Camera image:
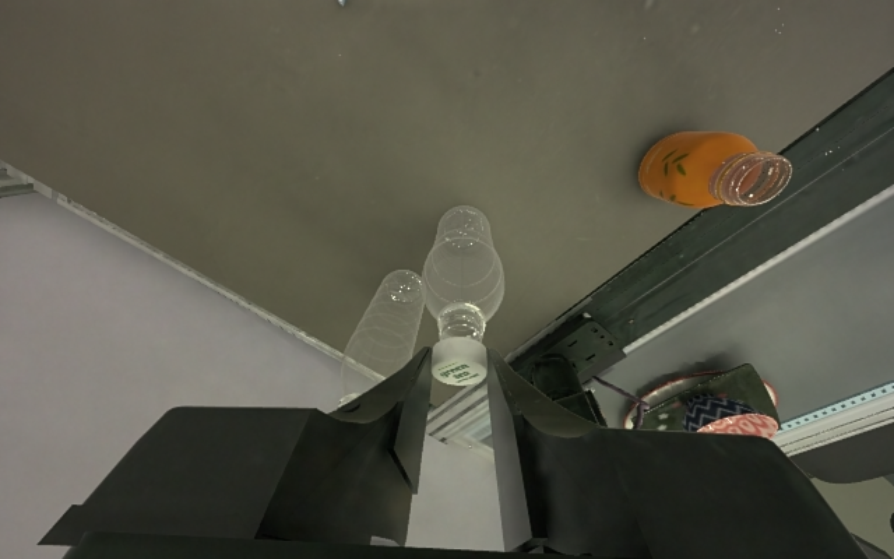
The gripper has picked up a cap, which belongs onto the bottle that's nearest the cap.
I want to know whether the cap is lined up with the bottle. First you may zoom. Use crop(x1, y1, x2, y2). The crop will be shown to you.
crop(400, 270, 540, 410)
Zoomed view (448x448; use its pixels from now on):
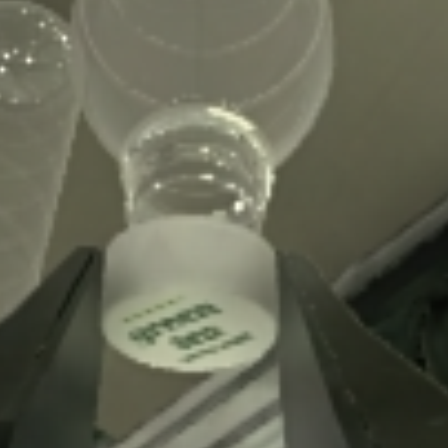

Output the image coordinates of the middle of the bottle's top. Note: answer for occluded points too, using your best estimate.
(195, 226)

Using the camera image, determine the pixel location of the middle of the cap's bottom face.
(190, 265)

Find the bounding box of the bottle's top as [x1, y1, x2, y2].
[131, 174, 260, 274]

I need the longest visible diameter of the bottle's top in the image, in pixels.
130 px

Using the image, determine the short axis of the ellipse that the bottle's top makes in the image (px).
99 px

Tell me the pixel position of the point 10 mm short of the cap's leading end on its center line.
(189, 318)

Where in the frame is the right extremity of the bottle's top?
(261, 229)

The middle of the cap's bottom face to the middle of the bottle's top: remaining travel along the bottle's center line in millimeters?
12.3 mm

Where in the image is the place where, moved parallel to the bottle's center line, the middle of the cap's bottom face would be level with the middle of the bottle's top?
(191, 217)

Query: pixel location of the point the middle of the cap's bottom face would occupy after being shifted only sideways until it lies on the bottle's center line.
(194, 274)

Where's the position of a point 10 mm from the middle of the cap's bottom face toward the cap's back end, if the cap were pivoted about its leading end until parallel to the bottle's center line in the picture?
(188, 309)

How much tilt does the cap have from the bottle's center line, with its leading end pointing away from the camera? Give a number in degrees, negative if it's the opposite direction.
-14.7

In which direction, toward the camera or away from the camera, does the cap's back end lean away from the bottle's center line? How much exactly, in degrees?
away, 14.7 degrees

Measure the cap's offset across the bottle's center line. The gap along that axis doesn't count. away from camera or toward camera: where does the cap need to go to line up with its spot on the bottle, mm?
away from camera, 2.2 mm

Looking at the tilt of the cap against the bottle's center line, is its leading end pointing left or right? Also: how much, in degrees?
left, 0.9 degrees

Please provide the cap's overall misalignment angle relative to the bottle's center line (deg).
14.7 degrees
